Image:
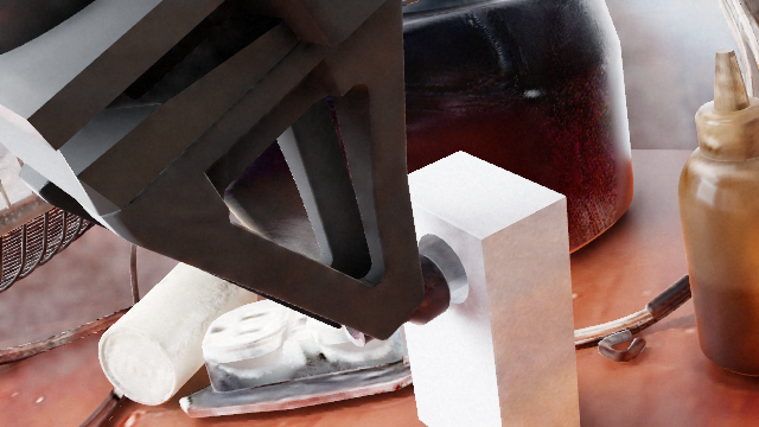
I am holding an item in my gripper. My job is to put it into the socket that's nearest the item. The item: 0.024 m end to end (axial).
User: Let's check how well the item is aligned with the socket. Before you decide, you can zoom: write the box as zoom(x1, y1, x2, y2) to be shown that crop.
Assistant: zoom(360, 180, 520, 340)
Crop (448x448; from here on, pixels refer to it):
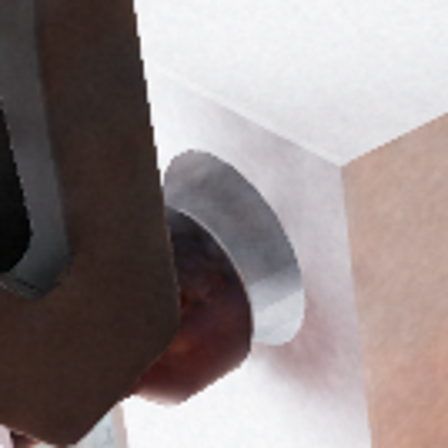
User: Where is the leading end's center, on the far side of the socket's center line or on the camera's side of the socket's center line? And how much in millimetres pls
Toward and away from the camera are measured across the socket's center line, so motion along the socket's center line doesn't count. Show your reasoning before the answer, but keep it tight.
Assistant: Leading end at (203, 278), socket at (231, 247)
Gap along the axis ≈ 3.2 mm
Pushed straight in, it lands at (232, 263)
Its miss has a component of 7.0 px away from the camera
Scale that way ≈ 5.65 px/mm
Offset = 7.0 / 5.65 = 1.2 mm
Answer: 1.2 mm to the far side
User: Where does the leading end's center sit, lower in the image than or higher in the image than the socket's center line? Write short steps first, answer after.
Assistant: Leading end at (203, 278), socket at (231, 247)
Gap along the axis ≈ 3.2 mm
Pushed straight in, it lands at (232, 263)
Its miss has a component of 14.9 px down in the image
Scale that way ≈ 11.76 px/mm
Offset = 14.9 / 11.76 = 1.3 mm
Answer: Lower
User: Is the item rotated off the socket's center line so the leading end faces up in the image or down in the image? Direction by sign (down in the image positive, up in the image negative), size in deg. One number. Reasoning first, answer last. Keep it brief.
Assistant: Leading end at (203, 278)
10 mm back along its center line: (109, 330)
If it were straight, that would be at (108, 327)
The difference has a component of 3.7 px down in the image
At about 12.02 px/mm, that's 3.7 / 12.02 = 0.3 mm
Its rear end leans asin(0.3 / 10) = 2° that way, so its leading end points up in the image
Answer: -2
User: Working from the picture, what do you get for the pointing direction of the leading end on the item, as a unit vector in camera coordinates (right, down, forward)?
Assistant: [0.80, -0.41, 0.44]
